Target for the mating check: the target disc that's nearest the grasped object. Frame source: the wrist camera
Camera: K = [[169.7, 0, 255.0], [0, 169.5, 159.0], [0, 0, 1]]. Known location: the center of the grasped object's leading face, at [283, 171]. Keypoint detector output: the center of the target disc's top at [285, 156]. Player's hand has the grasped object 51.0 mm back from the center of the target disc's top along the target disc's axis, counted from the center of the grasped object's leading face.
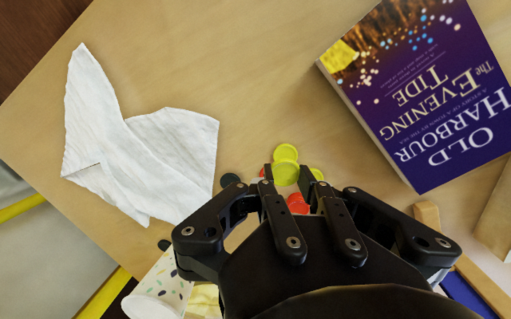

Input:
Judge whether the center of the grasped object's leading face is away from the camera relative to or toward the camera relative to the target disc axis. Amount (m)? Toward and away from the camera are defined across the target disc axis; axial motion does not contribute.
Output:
Toward, 0.006 m

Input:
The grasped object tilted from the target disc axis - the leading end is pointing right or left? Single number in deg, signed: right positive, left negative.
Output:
-6.5

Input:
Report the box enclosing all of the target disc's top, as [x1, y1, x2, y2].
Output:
[272, 144, 297, 167]

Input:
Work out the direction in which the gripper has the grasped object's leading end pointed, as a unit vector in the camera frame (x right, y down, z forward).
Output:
[0.02, -0.51, 0.86]

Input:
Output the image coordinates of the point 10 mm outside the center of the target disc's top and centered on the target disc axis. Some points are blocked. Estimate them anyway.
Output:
[285, 159]

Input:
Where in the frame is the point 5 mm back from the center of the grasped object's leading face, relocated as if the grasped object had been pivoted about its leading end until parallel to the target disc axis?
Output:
[283, 173]

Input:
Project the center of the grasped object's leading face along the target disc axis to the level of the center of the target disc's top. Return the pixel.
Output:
[283, 152]
